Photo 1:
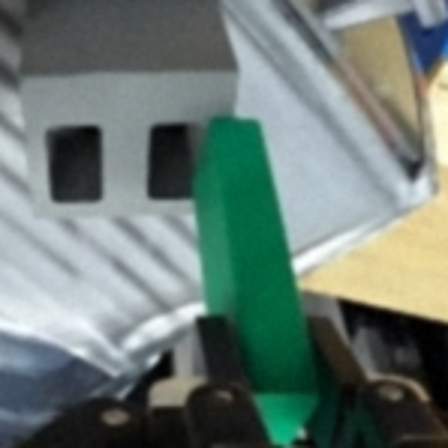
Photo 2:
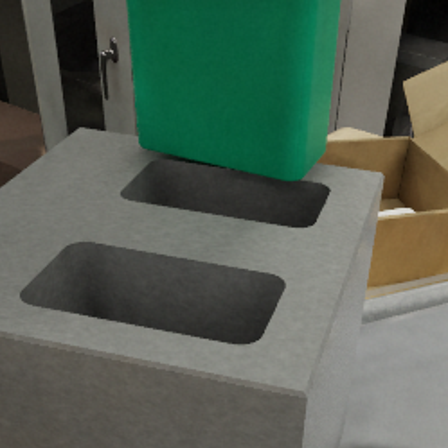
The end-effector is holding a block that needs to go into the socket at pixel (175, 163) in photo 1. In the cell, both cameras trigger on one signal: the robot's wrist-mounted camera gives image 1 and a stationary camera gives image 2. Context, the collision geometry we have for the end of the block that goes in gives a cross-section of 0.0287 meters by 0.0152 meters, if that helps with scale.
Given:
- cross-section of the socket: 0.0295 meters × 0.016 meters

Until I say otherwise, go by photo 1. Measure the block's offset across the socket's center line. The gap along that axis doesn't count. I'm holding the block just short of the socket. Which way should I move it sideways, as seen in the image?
Left.
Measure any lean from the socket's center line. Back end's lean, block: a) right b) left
b
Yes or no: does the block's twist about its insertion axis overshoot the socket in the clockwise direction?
Yes
